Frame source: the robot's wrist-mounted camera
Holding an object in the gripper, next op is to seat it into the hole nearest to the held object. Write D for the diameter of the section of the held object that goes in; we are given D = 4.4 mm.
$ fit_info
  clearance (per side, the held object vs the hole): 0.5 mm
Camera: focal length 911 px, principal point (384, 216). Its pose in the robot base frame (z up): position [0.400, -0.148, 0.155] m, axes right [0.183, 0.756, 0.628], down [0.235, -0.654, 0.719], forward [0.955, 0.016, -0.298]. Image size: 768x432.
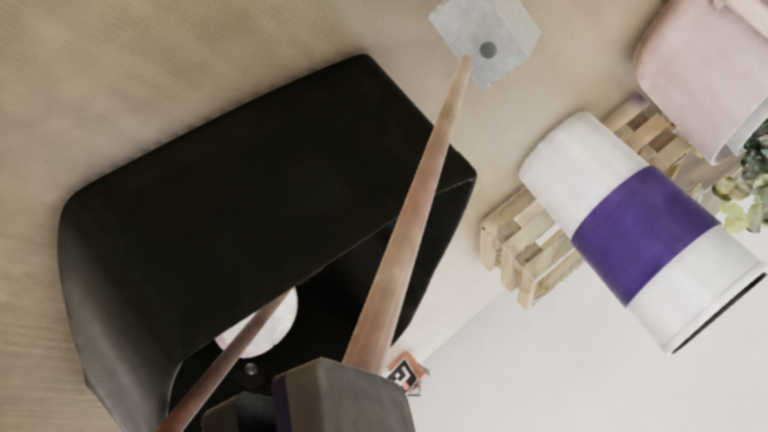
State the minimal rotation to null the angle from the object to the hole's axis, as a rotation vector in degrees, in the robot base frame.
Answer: [2, -5, -2]
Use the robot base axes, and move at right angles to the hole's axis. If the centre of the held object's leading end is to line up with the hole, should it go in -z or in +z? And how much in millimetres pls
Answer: +z, 2.9 mm
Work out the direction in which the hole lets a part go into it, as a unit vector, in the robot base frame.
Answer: [0.82, 0.44, -0.38]
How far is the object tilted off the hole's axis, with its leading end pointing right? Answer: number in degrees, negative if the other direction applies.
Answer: -3.7
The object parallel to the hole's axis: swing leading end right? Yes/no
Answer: yes
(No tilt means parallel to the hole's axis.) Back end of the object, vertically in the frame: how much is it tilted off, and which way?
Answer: 4.9°, down
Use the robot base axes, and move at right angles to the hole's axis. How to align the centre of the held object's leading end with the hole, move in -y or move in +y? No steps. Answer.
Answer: +y
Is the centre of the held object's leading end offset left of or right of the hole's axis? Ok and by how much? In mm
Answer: left, 5.2 mm
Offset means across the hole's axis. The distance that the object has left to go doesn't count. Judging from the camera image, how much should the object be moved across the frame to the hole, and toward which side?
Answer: 5.2 mm toward the right
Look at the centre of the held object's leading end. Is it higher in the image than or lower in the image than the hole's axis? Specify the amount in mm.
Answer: lower, 1.7 mm
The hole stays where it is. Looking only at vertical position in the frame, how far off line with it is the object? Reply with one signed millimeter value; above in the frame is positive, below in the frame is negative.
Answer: -1.7 mm
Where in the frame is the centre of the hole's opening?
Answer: (488, 50)
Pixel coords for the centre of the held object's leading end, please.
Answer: (466, 60)
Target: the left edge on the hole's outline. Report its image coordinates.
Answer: (479, 49)
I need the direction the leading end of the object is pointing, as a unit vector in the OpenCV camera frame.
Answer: [0.18, -0.45, 0.88]
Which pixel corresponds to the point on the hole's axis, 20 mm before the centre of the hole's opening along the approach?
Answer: (478, 63)
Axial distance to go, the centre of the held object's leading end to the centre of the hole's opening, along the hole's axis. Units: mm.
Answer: Can't tell exactly when looking along the axis: about 0 to 16 mm. A side view would help.
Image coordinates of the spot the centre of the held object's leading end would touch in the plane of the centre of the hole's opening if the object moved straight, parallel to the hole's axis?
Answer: (471, 54)
